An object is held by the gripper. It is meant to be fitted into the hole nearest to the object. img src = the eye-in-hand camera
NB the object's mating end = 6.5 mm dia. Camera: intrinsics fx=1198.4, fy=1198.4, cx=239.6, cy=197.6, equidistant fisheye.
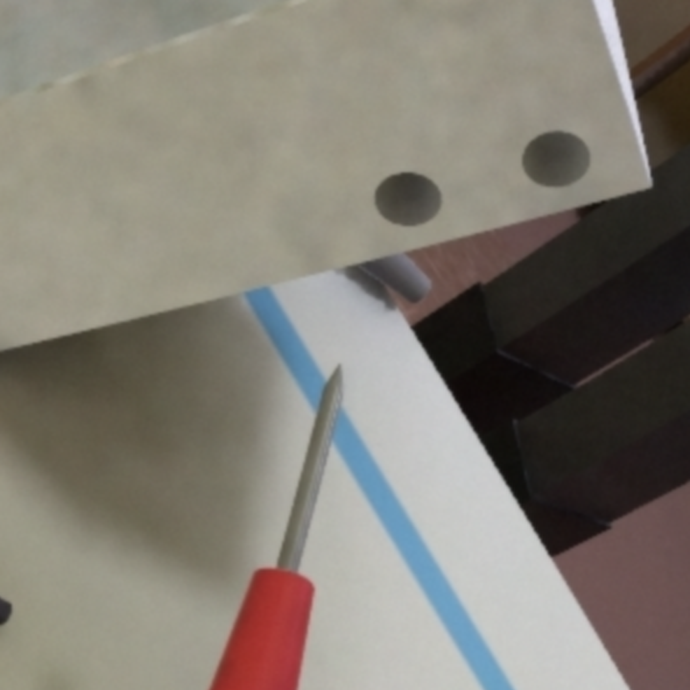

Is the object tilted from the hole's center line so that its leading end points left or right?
Right

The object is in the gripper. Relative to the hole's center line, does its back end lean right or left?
Left

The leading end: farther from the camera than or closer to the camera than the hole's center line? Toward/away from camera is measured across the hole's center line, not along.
Farther

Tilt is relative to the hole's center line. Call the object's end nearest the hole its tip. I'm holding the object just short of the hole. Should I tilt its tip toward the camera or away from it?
Away from the camera.

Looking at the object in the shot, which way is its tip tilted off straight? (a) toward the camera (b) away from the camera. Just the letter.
a
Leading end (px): (340,362)
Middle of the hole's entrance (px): (408,199)
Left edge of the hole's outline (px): (374,196)
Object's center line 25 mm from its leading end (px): (275,608)
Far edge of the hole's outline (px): (405,226)
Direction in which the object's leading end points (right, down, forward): [0.26, -0.81, 0.53]
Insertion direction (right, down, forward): [0.15, -0.61, 0.78]
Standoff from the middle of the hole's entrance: 25 mm
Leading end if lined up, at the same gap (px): (396,358)
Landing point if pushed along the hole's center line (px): (359,203)
